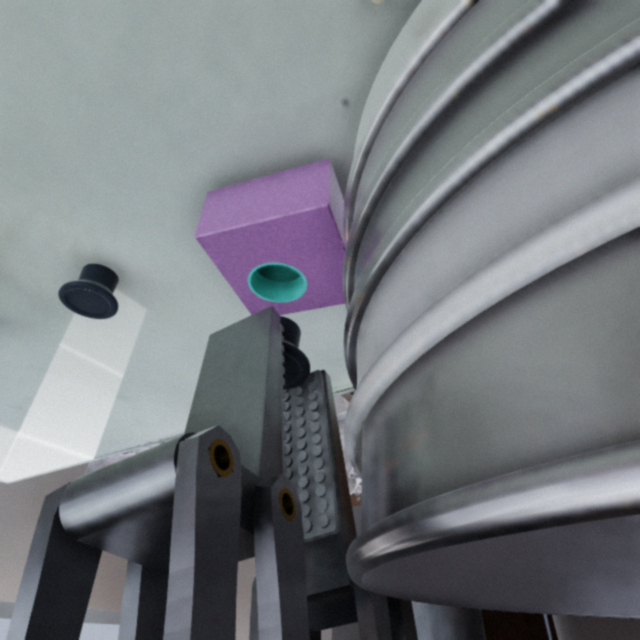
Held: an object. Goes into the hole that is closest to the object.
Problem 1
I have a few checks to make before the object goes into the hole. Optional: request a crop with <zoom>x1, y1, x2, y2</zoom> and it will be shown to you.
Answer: <zoom>220, 250, 350, 380</zoom>
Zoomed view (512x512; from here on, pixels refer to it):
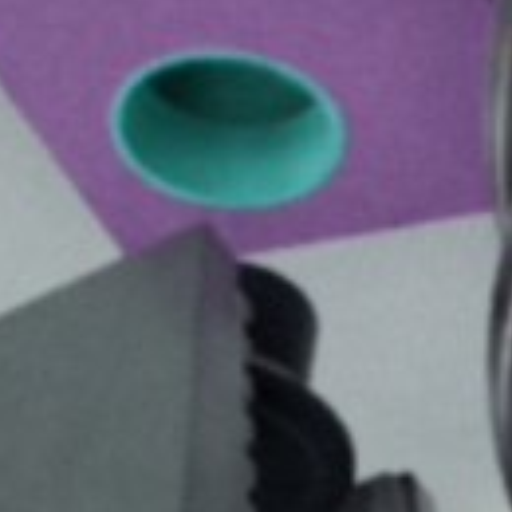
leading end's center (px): [228, 319]
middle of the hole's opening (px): [226, 132]
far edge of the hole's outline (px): [219, 199]
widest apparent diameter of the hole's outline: 213 px
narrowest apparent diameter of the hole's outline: 140 px
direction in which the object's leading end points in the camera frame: [0.05, -0.72, 0.69]
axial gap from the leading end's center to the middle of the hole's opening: 22.2 mm
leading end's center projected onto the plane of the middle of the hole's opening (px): [249, 135]
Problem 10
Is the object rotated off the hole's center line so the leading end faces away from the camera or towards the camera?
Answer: away
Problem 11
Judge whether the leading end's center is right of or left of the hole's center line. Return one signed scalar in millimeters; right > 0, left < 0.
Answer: 2.2
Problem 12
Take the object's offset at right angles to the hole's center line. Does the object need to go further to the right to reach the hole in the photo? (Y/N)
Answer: N
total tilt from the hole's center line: 7 deg
